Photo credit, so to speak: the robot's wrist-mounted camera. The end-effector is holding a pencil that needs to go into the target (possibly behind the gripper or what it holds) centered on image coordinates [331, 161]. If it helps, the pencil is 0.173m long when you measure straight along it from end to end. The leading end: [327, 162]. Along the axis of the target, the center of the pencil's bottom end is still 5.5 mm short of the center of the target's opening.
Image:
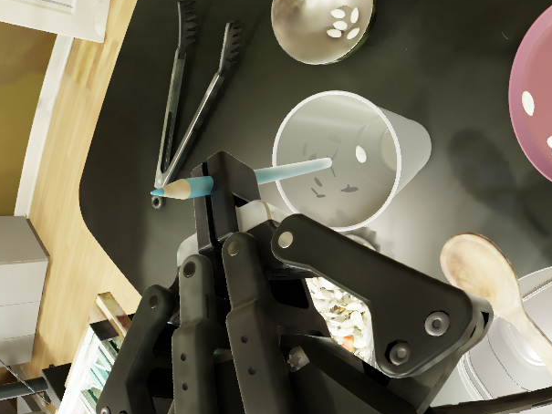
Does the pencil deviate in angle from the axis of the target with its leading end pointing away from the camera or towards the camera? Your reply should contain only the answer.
Away
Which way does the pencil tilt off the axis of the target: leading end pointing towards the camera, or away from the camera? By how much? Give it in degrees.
Away, 11°
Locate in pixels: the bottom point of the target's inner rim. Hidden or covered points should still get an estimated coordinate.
[341, 228]
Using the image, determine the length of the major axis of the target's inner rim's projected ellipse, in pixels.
134 px
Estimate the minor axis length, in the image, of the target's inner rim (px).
122 px
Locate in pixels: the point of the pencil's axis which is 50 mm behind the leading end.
[300, 168]
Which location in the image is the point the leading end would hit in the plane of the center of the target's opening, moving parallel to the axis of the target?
[331, 161]
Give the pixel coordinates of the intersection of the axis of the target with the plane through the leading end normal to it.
[327, 162]
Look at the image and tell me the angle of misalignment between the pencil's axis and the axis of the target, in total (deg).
11°
